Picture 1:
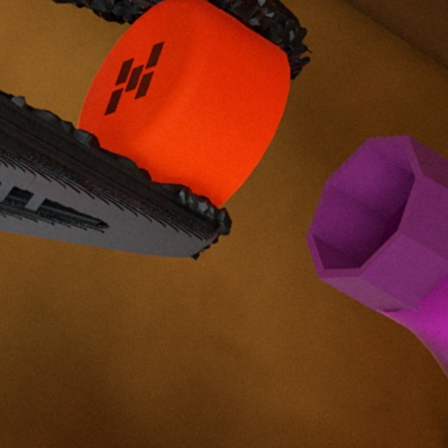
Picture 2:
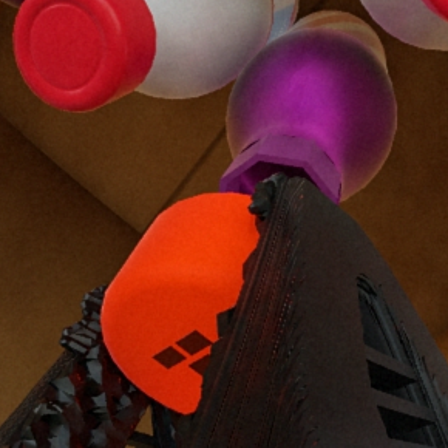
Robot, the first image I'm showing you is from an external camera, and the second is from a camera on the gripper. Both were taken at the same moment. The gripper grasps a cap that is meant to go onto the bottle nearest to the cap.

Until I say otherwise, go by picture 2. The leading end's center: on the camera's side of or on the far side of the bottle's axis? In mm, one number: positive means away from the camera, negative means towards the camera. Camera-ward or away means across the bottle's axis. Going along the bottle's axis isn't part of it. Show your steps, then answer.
Picture 2: leading end at (239, 283), bottle at (275, 211)
Picture 1: leading end at (220, 133), bottle at (363, 206)
Let g be the gap along the axis, d the offset away from picture 2's camera, and s the offset to the right in picture 2
s ≈ -0.7 mm
In picture 2 it looks 11.5 mm out along the axis: 0.49 g + 0.87 d + 0.01 s = 11.5
In picture 1 it looks 23.0 mm out along the axis: 0.84 g + 0.43 d + 0.34 s = 23.0
Solving: g = 29.4 mm, d = -3.3 mm
=> -3.3
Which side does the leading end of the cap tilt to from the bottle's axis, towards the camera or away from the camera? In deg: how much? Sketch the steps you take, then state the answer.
If it were straight, the cap would be seen about 38° from end-on
It's seen about 43° from end-on
Its back end leans 43 - 38 = 5° away from the camera, so its leading end points towards the camera
=> towards, 5°
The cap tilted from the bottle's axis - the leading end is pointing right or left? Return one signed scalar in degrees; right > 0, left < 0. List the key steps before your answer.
Leading end at (239, 283)
10 mm back along its center line: (220, 331)
If it were straight, that would be at (219, 326)
The difference has a component of 2.5 px right
At about 7.93 px/mm, that's 2.5 / 7.93 = 0.3 mm
Its back end leans asin(0.3 / 10) = 2° that way, so its leading end points left
=> -2
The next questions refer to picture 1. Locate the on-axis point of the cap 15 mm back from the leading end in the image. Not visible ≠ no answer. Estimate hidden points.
(140, 82)
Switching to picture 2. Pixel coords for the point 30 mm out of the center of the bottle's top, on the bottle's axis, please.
(236, 303)
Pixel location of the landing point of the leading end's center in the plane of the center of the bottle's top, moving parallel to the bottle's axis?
(277, 196)
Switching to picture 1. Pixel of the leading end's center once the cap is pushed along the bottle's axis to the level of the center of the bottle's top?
(367, 220)
